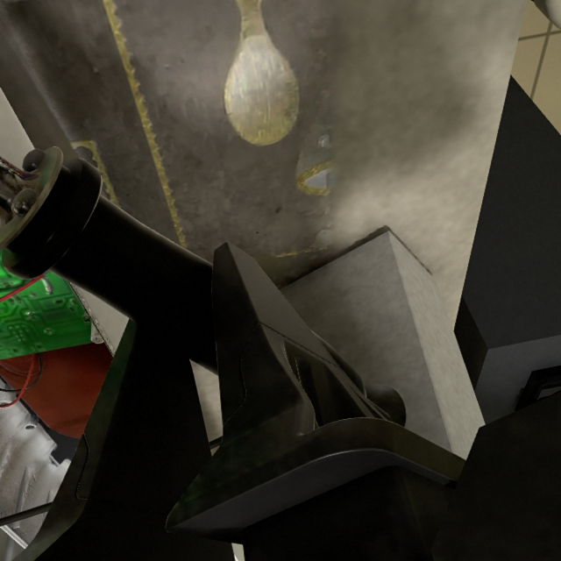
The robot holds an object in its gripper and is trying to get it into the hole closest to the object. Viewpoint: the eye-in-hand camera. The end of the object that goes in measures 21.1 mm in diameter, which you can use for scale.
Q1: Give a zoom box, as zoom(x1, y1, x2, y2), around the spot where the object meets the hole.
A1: zoom(300, 290, 560, 550)
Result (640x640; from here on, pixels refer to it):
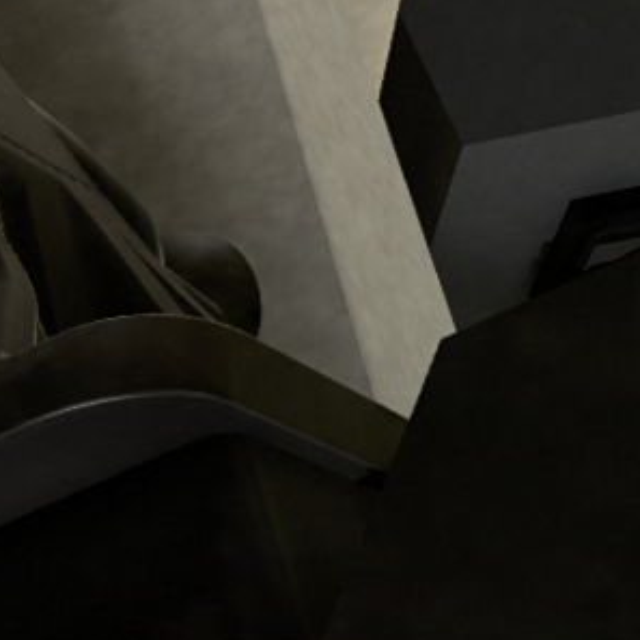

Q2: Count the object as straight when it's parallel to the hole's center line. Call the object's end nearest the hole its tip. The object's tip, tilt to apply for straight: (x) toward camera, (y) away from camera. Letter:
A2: y

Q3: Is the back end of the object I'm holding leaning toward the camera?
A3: No.

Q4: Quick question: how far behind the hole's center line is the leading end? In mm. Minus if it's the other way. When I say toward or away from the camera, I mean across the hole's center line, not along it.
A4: -15.5

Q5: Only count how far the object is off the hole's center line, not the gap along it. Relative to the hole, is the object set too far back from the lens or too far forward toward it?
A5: Too far forward toward the lens, 15.5 mm.

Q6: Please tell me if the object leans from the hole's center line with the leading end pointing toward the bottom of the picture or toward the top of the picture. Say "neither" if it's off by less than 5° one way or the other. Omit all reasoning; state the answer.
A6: neither
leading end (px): (200, 327)
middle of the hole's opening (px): (180, 316)
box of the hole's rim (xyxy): [104, 230, 261, 407]
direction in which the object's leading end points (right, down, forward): [0.64, 0.48, 0.60]
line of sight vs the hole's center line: 33°
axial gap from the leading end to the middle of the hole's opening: 17.8 mm
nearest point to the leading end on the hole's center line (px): (118, 280)
